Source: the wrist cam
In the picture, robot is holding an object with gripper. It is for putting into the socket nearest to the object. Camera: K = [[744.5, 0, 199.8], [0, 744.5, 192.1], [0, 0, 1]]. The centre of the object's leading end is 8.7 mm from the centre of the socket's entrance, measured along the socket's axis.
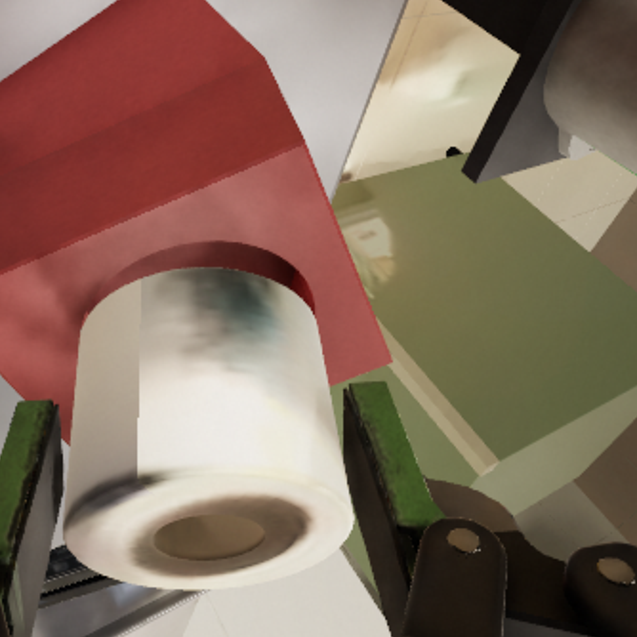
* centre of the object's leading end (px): (199, 342)
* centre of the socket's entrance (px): (200, 331)
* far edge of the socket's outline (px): (214, 404)
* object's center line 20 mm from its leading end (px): (203, 416)
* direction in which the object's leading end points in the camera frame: [-0.04, -0.69, 0.73]
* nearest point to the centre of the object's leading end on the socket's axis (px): (205, 357)
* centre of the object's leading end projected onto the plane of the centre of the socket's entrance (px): (194, 316)
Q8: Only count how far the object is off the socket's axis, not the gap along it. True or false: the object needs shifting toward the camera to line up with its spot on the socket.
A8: False
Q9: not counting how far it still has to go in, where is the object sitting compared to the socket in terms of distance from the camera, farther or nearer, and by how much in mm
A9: nearer, 6.0 mm
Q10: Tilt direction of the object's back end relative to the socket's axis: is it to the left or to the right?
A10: left
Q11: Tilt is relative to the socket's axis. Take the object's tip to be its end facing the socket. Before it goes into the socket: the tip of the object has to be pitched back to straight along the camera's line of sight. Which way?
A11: Away from the lens
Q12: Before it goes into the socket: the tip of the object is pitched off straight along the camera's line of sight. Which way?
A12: Toward the lens
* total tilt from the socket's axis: 9°
